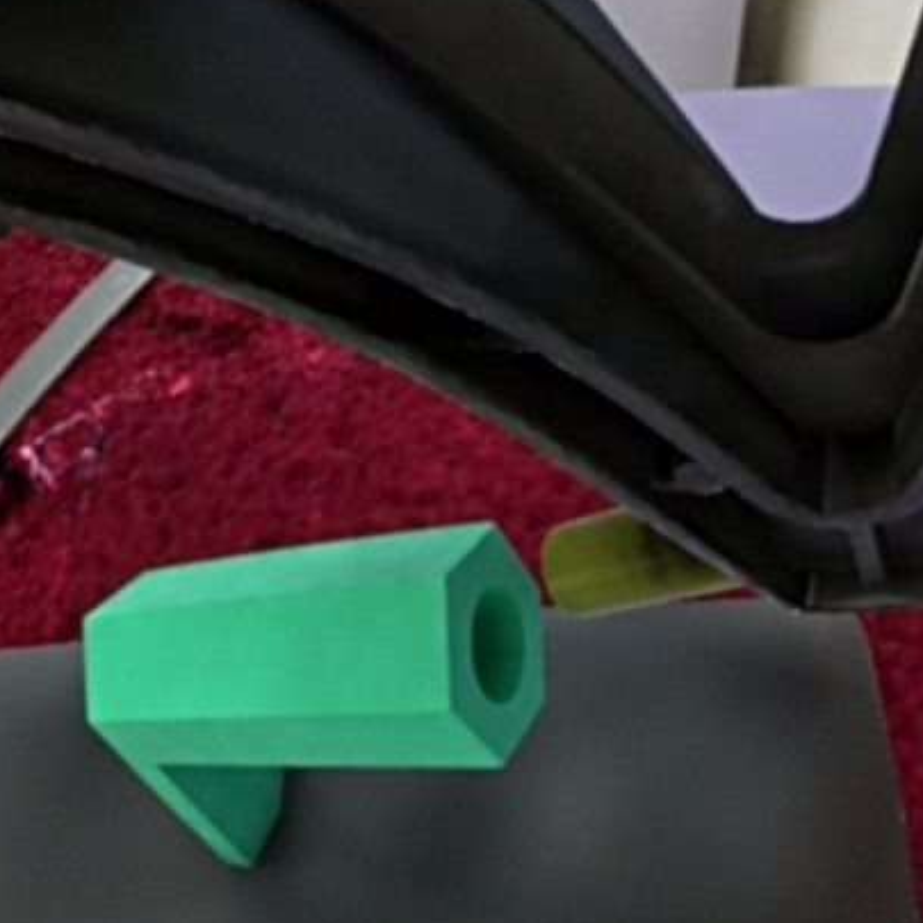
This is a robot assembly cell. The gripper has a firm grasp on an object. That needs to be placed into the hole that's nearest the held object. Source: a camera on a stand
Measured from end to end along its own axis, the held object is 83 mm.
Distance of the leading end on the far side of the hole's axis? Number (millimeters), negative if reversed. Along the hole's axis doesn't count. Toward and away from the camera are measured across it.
+1.3

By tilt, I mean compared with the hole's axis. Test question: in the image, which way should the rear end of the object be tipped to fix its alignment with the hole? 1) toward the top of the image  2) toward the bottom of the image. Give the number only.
2

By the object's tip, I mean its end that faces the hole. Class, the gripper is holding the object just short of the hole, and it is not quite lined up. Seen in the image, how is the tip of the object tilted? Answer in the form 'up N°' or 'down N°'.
down 7°

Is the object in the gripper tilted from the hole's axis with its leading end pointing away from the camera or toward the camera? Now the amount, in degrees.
away, 12 deg
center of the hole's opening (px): (499, 644)
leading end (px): (567, 572)
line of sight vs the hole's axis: 63 deg
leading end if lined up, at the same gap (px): (566, 640)
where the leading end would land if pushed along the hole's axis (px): (501, 577)
